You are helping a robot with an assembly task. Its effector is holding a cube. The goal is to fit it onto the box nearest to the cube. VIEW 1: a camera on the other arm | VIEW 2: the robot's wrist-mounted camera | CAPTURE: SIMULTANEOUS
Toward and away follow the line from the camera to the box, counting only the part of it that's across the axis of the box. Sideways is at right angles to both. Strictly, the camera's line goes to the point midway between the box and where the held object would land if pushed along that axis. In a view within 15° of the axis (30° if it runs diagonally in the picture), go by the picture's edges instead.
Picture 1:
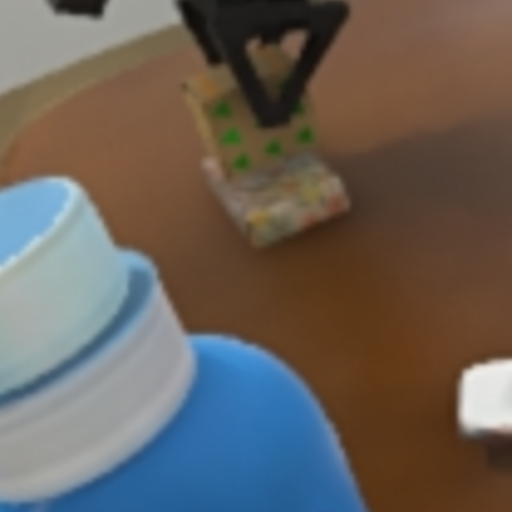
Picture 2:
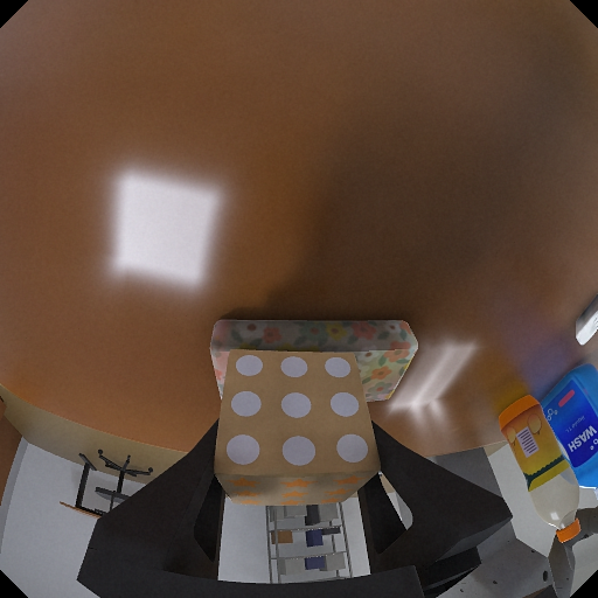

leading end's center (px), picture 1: (266, 148)
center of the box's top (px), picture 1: (267, 169)
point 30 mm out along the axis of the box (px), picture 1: (251, 127)
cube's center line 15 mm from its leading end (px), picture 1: (258, 127)
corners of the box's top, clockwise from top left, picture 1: (200, 161), (286, 123), (341, 179), (245, 221)
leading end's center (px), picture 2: (288, 386)
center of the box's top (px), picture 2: (315, 381)
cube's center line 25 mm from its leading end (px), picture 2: (290, 431)
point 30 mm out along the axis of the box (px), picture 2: (323, 432)
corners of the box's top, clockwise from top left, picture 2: (209, 347), (421, 345), (389, 400), (222, 406)
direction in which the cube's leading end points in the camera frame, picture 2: [-0.05, -0.61, 0.79]
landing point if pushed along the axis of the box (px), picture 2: (288, 376)
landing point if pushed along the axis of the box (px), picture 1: (269, 157)

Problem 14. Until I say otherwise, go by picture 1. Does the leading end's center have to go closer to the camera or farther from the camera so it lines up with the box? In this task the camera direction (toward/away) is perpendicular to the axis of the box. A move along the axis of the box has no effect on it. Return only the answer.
closer

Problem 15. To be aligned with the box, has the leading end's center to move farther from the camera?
no

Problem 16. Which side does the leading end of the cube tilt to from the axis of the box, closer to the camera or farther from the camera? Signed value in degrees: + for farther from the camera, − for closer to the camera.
-2

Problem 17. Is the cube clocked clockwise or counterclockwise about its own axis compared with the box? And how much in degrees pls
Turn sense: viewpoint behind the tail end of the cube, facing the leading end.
0°

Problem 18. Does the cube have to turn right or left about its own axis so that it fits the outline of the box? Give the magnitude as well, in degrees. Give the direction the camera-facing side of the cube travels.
0°
